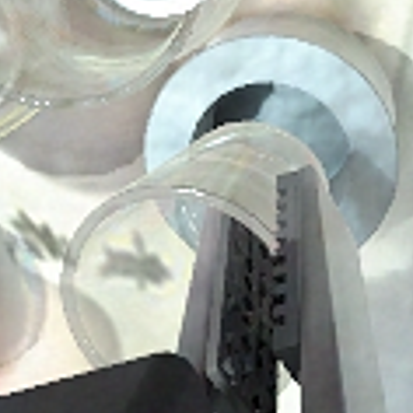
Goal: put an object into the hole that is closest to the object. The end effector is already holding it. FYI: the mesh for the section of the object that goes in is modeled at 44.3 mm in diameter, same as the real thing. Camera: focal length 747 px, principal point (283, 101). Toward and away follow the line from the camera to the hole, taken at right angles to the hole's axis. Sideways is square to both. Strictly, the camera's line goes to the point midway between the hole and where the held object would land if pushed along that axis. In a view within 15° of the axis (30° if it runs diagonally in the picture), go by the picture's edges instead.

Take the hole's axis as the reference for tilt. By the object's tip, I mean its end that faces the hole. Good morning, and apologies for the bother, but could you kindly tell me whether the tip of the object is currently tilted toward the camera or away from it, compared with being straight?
Toward

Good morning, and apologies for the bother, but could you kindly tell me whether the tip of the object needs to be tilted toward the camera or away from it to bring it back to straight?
Away

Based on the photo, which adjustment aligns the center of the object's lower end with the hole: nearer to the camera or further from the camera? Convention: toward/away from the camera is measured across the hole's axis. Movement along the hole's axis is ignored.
nearer

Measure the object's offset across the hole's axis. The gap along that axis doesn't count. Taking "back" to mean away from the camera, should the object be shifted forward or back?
forward

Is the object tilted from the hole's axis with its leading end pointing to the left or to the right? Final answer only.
right

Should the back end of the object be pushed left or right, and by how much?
Right, 5°
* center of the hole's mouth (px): (269, 162)
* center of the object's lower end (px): (256, 191)
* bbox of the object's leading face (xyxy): [184, 120, 329, 259]
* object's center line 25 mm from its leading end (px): (228, 235)
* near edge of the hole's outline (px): (298, 88)
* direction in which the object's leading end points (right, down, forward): [0.21, -0.27, 0.94]
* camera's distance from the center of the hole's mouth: 20.5 cm
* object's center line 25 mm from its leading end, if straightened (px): (239, 233)
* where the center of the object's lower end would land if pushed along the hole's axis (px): (265, 169)
